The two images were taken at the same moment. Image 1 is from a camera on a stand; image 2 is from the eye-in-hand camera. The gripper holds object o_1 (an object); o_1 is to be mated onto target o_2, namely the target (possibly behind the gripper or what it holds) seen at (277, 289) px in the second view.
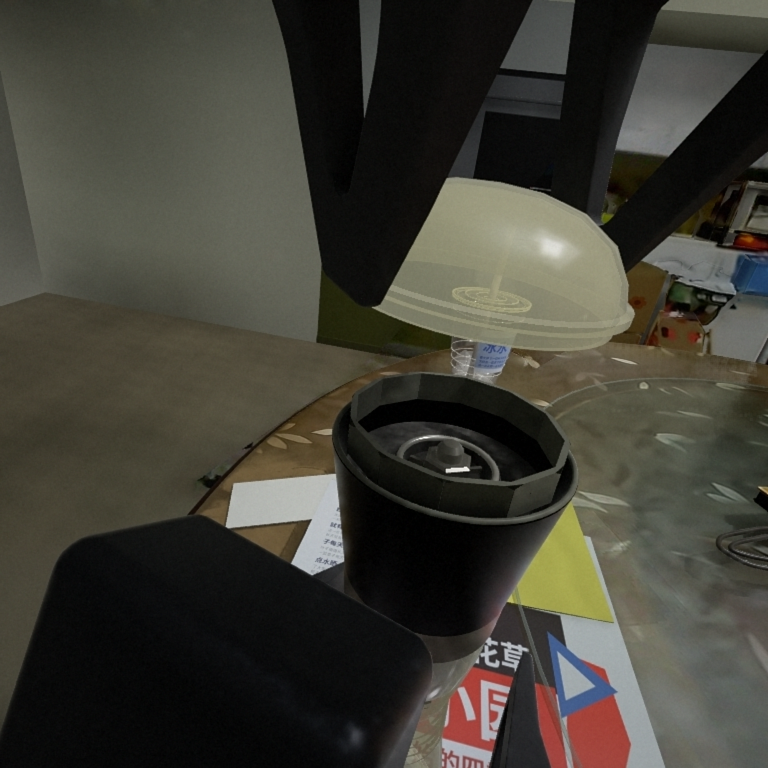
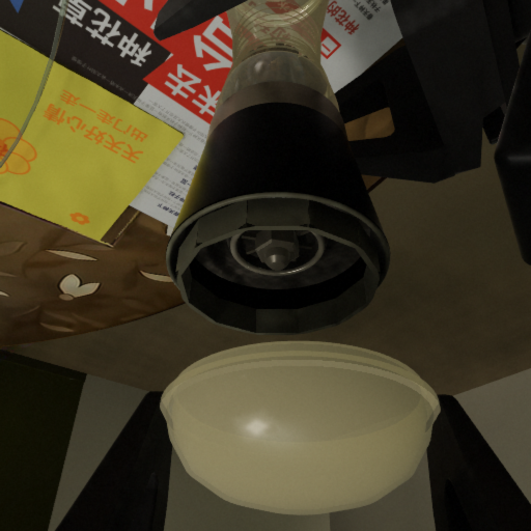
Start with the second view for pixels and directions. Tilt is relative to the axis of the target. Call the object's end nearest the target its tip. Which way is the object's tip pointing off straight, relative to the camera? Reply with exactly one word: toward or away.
away

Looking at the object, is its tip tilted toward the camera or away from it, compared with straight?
away

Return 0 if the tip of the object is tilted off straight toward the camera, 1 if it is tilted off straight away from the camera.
1

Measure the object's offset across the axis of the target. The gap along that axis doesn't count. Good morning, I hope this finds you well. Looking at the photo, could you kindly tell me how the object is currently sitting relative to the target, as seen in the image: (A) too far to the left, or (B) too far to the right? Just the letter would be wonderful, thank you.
B

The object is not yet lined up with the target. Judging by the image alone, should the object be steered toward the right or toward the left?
Toward the left
